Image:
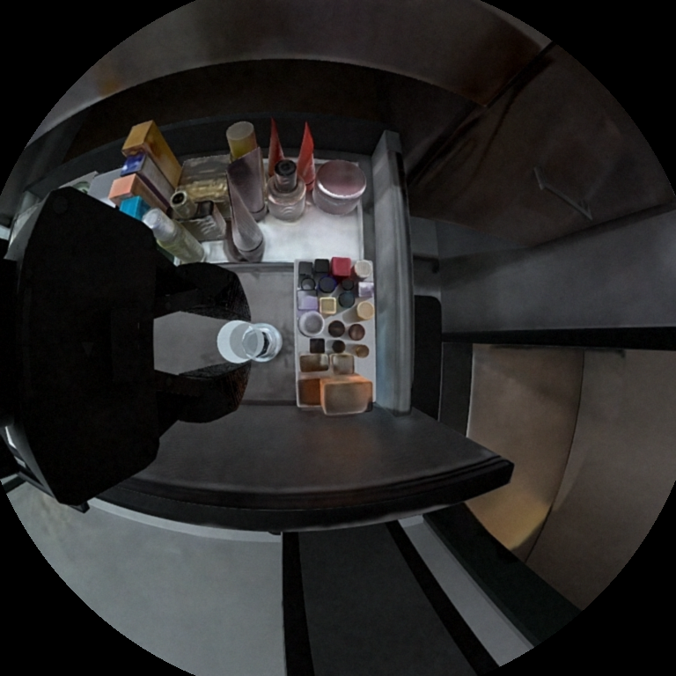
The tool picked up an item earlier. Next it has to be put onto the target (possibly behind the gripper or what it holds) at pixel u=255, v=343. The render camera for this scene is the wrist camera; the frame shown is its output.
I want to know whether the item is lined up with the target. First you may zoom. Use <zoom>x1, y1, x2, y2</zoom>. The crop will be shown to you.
<zoom>190, 290, 290, 390</zoom>
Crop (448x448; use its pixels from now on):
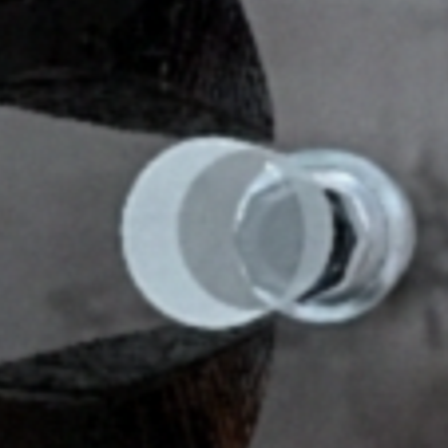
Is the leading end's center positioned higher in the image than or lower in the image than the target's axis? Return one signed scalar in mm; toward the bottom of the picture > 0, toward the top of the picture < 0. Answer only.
-2
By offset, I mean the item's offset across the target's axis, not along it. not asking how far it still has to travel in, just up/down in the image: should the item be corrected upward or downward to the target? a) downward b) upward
a
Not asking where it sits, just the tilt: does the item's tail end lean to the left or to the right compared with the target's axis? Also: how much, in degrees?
Left, 0.6°
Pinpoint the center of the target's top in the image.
(294, 240)
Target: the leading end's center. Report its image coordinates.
(254, 229)
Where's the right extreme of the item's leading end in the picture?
(333, 229)
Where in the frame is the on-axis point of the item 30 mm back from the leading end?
(218, 232)
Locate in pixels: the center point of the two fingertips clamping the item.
(253, 229)
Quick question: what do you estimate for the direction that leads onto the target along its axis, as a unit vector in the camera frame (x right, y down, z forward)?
[-0.17, -0.01, 0.99]
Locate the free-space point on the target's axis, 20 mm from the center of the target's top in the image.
(277, 242)
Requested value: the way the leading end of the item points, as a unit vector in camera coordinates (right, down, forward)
[-0.16, 0.00, 0.99]
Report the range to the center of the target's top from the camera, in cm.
23.2 cm
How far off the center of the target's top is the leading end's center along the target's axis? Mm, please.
Unclear from nearly end-on: about 5 to 29 mm. A look from the side would settle it.
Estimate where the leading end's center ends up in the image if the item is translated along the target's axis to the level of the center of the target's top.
(265, 228)
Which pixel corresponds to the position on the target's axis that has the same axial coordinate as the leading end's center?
(285, 241)
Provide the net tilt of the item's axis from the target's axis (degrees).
0.7°
